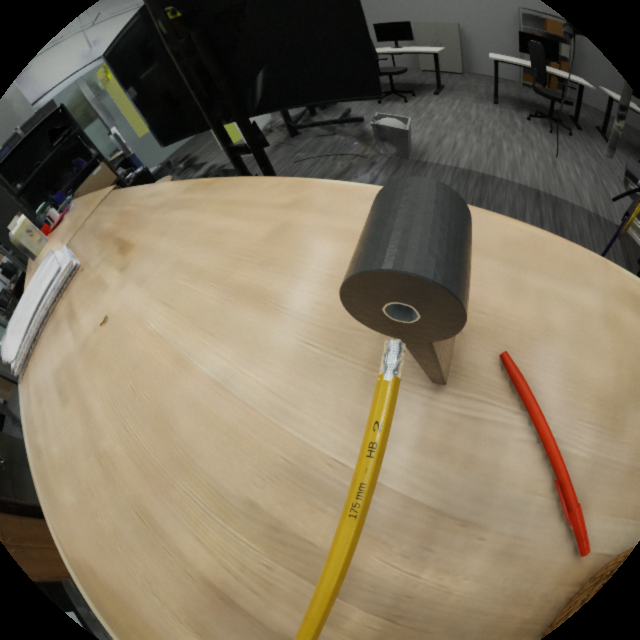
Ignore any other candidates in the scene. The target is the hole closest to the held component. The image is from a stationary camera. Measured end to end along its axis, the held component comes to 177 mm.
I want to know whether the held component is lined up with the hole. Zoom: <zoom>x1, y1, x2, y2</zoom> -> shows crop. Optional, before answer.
<zoom>330, 260, 480, 410</zoom>
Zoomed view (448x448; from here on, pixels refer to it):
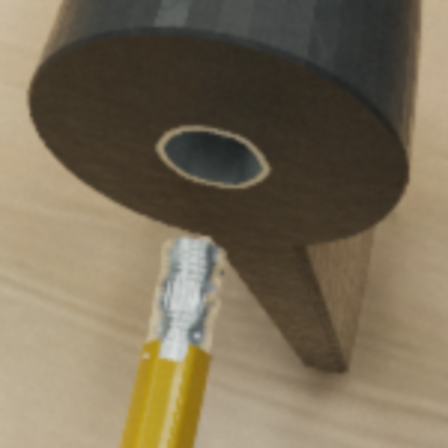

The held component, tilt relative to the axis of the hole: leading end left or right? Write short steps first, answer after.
Leading end at (194, 250)
20 mm back along its center line: (162, 417)
If it were straight, that would be at (146, 413)
The difference has a component of 16.0 px right
At about 9.02 px/mm, that's 16.0 / 9.02 = 1.8 mm
Its tail end leans asin(1.8 / 20) = 5° that way, so its leading end points left
=> left

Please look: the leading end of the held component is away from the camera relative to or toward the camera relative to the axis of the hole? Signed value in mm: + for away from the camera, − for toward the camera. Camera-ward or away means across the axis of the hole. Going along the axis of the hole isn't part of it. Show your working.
Leading end at (194, 250), hole at (212, 158)
Gap along the axis ≈ 9.2 mm
Pushed straight in, it lands at (212, 182)
Its miss has a component of 22.9 px away from the camera
Scale that way ≈ 3.95 px/mm
Offset = 22.9 / 3.95 = 5.8 mm
=> +5.8

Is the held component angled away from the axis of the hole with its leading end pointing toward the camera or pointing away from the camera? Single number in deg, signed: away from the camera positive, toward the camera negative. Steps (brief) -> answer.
If it were straight, the held component would be seen about 68° from end-on
It's seen about 69° from end-on
Its tail end leans 69 - 68 = 1° away from the camera, so its leading end points toward the camera
=> -1

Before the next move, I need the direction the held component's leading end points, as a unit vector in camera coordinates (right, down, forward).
[0.26, -0.89, 0.38]
